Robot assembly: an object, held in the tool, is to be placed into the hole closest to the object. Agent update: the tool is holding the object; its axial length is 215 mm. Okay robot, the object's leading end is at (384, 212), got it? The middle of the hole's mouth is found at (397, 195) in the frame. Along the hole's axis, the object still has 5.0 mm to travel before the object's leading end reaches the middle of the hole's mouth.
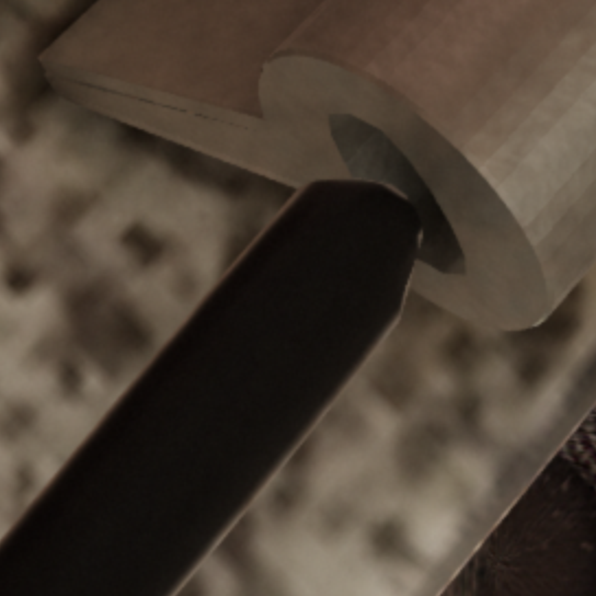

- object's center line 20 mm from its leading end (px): (267, 353)
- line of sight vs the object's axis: 54°
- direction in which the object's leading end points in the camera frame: [0.58, -0.53, 0.62]
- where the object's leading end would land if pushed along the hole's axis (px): (417, 176)
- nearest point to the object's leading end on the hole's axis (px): (365, 230)
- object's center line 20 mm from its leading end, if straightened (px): (244, 363)

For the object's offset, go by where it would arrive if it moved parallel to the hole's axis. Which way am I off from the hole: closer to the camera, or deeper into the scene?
Closer to the camera.

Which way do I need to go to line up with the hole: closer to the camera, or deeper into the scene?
Deeper into the scene.

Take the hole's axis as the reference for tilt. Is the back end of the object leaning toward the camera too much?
Yes

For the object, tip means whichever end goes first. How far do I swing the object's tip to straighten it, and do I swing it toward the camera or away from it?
15°, toward the camera
